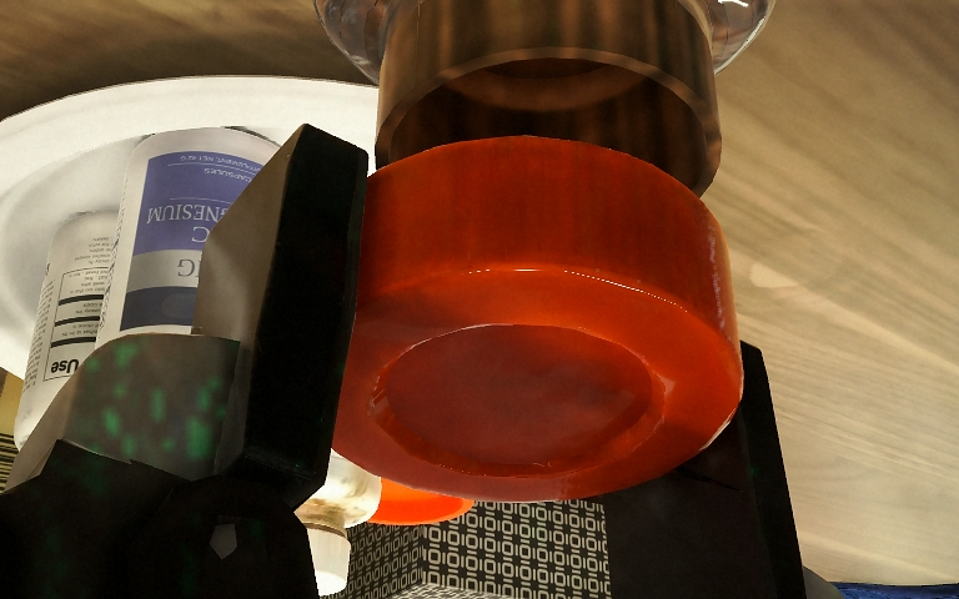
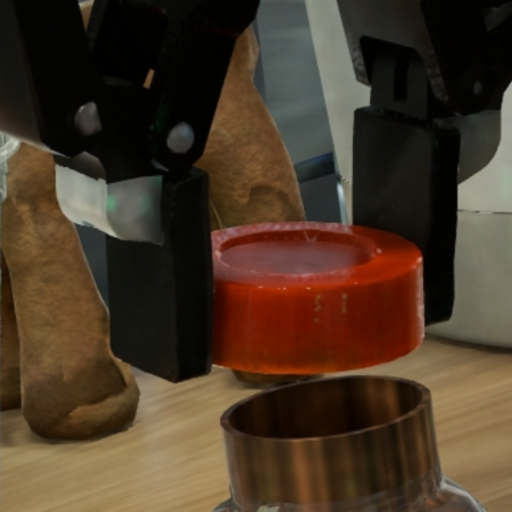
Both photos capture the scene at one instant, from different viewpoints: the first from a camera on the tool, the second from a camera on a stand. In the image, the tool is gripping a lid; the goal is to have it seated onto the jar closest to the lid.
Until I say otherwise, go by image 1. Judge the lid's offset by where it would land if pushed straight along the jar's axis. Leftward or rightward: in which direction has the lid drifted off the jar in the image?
Leftward

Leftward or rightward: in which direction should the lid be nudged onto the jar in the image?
Rightward

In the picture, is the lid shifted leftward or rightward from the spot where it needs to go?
It's shifted leftward.

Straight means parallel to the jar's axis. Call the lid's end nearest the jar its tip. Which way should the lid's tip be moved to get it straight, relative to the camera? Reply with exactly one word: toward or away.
toward

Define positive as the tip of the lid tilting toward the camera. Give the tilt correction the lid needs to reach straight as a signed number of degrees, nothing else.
7

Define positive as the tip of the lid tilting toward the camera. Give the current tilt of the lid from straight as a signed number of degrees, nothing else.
-7

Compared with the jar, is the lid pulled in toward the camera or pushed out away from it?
Pushed out

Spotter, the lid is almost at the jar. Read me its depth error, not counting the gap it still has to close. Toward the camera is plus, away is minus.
-4 mm
